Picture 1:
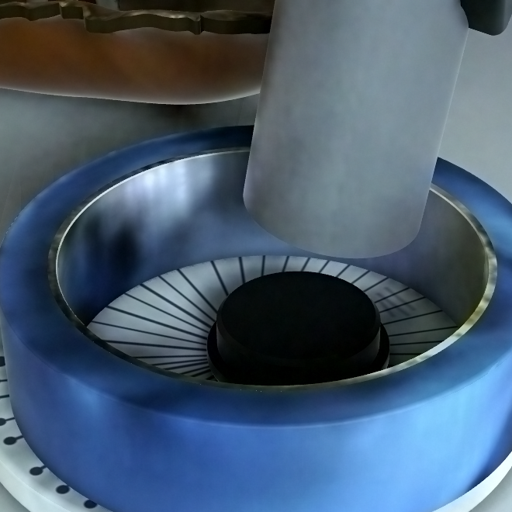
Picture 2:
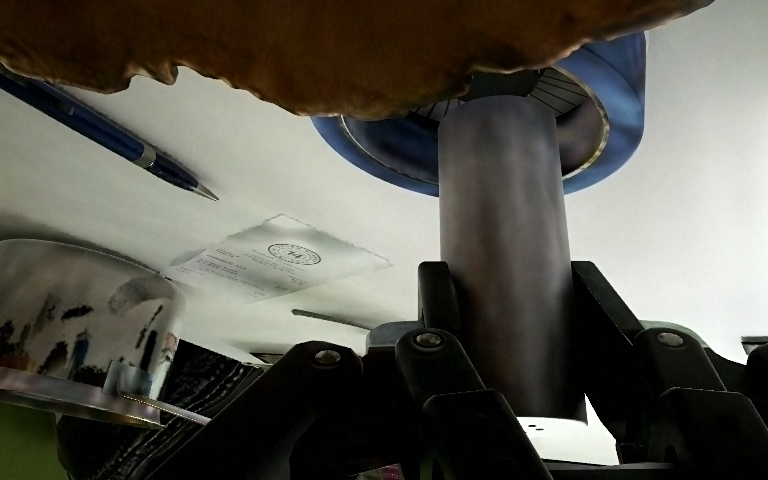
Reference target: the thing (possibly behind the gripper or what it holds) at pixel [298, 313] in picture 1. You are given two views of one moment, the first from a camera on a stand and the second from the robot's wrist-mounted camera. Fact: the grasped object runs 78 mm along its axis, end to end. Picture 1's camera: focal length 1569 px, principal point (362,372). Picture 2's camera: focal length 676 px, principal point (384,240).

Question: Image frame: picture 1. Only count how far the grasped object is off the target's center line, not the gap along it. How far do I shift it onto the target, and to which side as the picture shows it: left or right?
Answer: 5.6 mm to the left

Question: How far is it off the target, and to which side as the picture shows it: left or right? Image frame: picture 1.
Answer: 5.6 mm to the right

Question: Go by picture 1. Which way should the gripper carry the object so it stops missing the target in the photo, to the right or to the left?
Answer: It should carry it to the left.

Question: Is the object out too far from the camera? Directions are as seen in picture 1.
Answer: Yes

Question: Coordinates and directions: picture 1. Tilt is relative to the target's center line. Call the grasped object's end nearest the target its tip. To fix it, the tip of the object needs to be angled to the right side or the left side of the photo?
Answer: It needs to be angled to the right side.

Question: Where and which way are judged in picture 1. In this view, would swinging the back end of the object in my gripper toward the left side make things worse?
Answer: No

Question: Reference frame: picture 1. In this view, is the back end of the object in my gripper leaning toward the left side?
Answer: No
